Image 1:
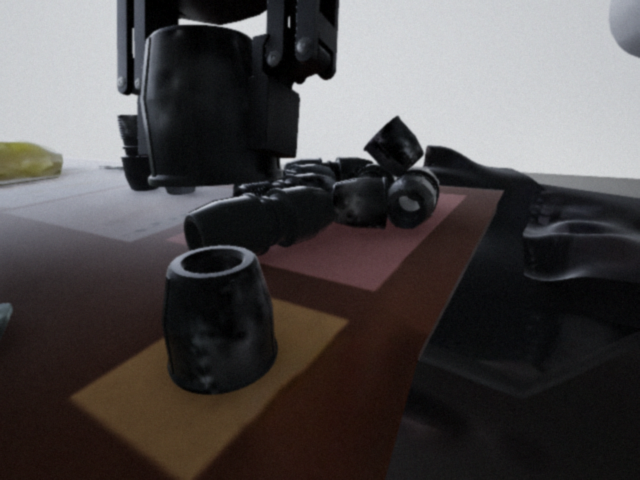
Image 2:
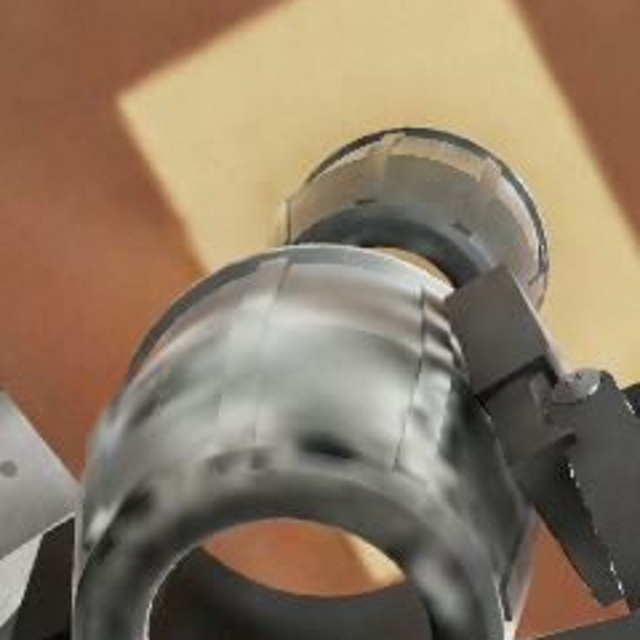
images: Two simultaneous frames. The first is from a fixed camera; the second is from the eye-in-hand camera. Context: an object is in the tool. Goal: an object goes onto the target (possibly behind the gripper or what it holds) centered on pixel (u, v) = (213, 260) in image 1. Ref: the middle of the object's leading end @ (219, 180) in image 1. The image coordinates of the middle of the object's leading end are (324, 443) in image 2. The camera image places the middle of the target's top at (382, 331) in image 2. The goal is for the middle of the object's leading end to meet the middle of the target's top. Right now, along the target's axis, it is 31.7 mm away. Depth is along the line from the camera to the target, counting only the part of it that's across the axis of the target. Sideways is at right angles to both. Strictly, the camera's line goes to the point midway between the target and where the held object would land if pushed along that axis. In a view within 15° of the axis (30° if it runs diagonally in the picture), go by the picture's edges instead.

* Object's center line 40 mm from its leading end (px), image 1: (205, 60)
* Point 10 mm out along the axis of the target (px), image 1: (210, 236)
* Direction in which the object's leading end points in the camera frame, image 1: [0.04, 0.97, 0.25]
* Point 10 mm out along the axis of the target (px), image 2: (373, 350)
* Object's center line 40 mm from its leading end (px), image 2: (294, 619)
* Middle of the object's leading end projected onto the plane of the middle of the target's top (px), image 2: (362, 364)
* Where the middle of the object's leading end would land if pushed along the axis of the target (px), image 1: (227, 259)

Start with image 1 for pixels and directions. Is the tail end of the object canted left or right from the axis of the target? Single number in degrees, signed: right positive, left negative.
-0.3

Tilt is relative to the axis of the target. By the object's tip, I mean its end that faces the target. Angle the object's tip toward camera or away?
away

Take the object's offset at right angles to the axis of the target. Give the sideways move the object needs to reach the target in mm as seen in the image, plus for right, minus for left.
-5 mm

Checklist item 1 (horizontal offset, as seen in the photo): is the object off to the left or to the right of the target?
Right
